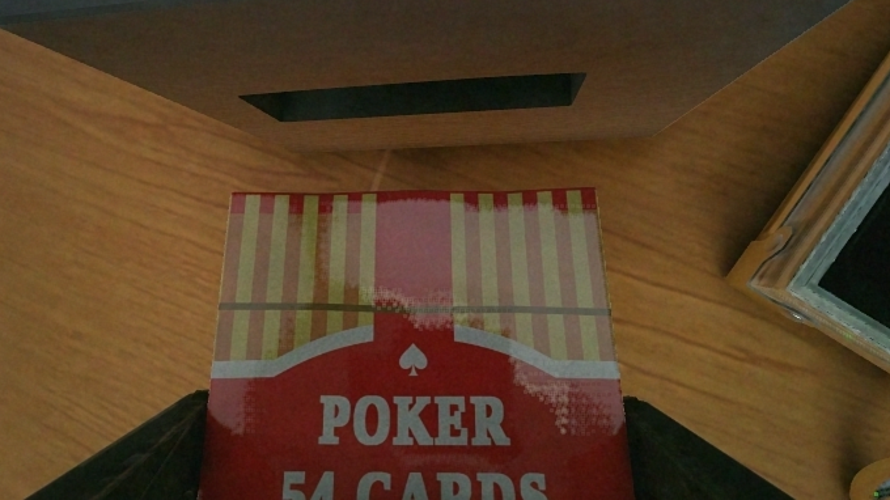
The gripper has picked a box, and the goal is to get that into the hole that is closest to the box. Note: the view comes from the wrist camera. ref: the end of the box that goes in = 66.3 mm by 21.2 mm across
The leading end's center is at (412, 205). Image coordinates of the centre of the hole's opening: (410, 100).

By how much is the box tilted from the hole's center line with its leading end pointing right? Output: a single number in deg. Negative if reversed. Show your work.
Leading end at (412, 205)
30 mm back along its center line: (412, 364)
If it were straight, that would be at (414, 360)
The difference has a component of 1.4 px left
At about 5.39 px/mm, that's 1.4 / 5.39 = 0.3 mm
Its tail end leans asin(0.3 / 30) = 1° that way, so its leading end points right
=> 1

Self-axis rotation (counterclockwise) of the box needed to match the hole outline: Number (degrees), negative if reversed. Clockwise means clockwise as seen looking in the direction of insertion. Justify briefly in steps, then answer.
Across its leading end, its midline runs from (245, 207) to (582, 203)
Matched to the hole, that would run from (255, 214) to (588, 194)
So it's rolled about 9° clockwise
=> 9

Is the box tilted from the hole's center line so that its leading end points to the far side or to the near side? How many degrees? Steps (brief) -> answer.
If it were straight, the box would be seen about 86° from end-on
It's seen about 71° from end-on
Its tail end leans 86 - 71 = 15° to the near side, so its leading end points to the far side
=> Far side, 15°

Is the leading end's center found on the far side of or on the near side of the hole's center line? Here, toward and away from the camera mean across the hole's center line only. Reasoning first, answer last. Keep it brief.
Leading end at (412, 205), hole at (410, 100)
Gap along the axis ≈ 23.3 mm
Pushed straight in, it lands at (410, 87)
Its miss has a component of 12.7 px to the near side
Scale that way ≈ 1.38 px/mm
Offset = 12.7 / 1.38 = 9.2 mm
=> Near side
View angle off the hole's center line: 75°
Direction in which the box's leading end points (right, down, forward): [0.00, -0.95, 0.30]
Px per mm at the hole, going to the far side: 1.3
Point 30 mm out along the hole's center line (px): (411, 239)
